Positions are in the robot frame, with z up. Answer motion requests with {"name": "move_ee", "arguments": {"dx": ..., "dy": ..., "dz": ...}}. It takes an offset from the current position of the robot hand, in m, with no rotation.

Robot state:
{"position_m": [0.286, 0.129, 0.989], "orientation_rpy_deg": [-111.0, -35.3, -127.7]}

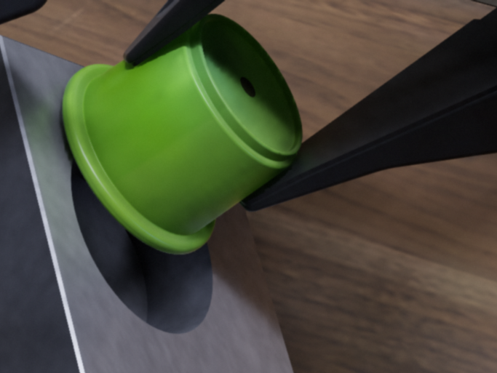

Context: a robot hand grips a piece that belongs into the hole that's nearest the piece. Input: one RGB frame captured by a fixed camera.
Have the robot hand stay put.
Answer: {"name": "move_ee", "arguments": {"dx": 0.000, "dy": 0.000, "dz": 0.000}}
